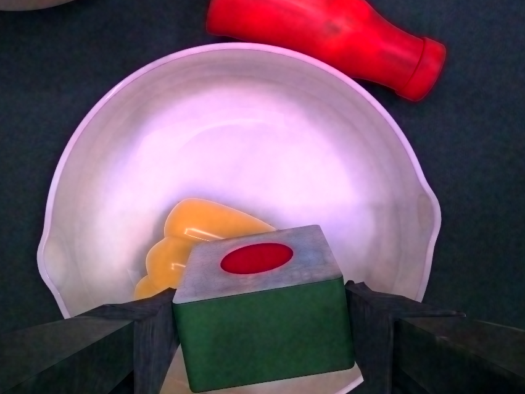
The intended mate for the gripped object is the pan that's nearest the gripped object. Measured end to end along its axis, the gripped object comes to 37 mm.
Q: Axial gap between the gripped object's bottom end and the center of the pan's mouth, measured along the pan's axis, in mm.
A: Hard to tell when looking along the axis: roughly 0 to 8 mm. A side view would help.

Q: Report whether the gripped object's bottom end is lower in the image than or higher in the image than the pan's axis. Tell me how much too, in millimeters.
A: 8 mm lower

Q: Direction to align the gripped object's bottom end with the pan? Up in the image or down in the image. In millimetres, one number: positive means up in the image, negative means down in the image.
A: 8

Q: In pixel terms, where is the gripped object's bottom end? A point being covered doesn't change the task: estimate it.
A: (262, 267)

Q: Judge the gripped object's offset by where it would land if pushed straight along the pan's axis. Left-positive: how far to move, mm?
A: 7 mm

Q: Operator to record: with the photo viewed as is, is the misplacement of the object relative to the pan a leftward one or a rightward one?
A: Rightward

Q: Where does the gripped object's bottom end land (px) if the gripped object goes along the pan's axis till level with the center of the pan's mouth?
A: (262, 263)

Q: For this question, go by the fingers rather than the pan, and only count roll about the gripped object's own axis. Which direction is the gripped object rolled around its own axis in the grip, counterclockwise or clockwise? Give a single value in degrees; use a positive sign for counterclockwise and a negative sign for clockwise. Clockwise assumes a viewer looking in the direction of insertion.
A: 9.8

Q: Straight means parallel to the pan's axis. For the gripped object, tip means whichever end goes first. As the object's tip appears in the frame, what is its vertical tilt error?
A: Tip tilted up

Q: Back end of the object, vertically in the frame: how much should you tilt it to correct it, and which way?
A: 6.1°, up

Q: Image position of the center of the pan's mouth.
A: (238, 236)

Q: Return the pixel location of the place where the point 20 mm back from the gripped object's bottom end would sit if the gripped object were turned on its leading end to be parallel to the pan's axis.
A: (262, 291)

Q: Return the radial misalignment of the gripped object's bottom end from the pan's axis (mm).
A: 11
